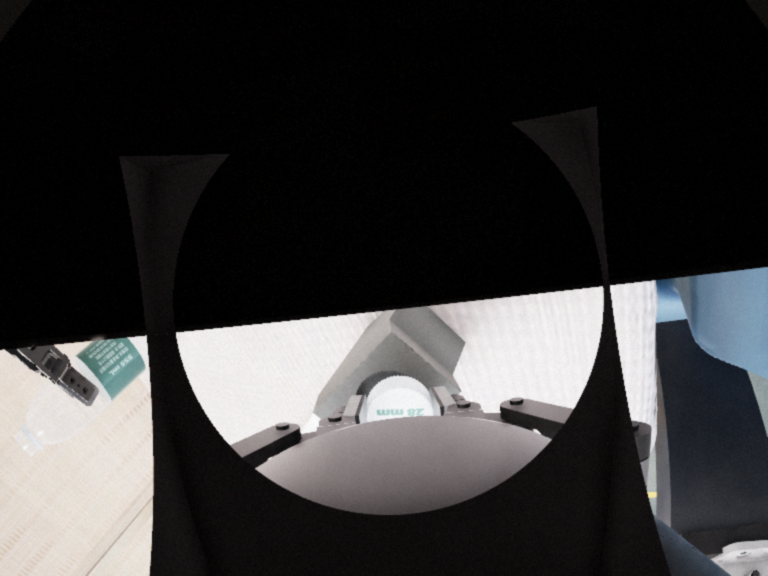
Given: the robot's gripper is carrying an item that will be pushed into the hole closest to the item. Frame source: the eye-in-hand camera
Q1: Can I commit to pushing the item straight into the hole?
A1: No. Move the item 5.2 mm to the left and 2.8 mm further from the camera. Then push it straight in.
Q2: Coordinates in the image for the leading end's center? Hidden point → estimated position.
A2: (399, 405)
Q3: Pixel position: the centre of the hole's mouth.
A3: (387, 400)
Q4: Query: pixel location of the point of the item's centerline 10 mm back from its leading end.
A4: (400, 414)
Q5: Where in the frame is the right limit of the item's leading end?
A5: (431, 401)
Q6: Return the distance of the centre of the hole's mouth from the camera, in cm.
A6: 20.3 cm
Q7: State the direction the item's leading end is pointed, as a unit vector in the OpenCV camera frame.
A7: [-0.01, -0.14, 0.99]
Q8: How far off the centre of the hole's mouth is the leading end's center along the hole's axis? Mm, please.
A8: 13.4 mm
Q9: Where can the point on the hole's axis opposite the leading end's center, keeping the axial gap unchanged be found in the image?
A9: (388, 411)
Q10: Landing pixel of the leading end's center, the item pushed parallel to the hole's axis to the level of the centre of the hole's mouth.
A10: (397, 394)
